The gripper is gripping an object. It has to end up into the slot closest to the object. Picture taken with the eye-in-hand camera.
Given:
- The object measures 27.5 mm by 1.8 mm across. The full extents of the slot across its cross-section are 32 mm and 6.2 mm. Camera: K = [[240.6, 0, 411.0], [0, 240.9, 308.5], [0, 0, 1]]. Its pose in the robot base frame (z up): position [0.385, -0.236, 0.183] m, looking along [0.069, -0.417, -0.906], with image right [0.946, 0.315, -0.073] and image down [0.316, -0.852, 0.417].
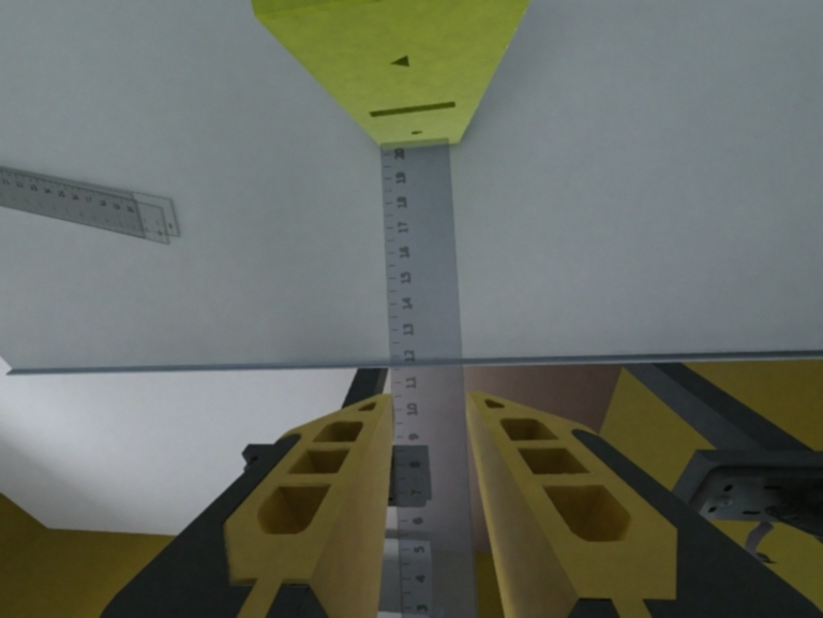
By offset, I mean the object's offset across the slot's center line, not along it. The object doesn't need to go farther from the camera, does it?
No, it doesn't.
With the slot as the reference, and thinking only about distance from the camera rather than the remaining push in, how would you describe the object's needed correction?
Closer to the camera
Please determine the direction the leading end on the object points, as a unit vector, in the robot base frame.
[-0.36, 0.81, -0.46]
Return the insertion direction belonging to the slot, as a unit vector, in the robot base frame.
[-0.39, 0.92, 0.00]
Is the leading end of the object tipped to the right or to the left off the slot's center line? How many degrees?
0°
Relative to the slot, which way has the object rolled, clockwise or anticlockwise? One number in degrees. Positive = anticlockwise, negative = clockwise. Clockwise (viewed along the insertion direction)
-3
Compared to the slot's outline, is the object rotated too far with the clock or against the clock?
with
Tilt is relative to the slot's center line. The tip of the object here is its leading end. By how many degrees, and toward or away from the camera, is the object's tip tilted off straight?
28 degrees, away from the camera.
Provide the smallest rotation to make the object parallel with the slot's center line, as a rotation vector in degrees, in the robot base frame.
[25, 11, -1]
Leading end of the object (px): [414, 141]
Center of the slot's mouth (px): [412, 109]
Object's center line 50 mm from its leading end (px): [420, 264]
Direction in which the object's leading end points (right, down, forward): [-0.05, -1.00, 0.06]
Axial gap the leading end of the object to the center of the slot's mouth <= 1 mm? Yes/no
No
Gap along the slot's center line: 9.2 mm
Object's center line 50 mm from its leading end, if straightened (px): [421, 264]
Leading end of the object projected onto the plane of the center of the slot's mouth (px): [412, 113]
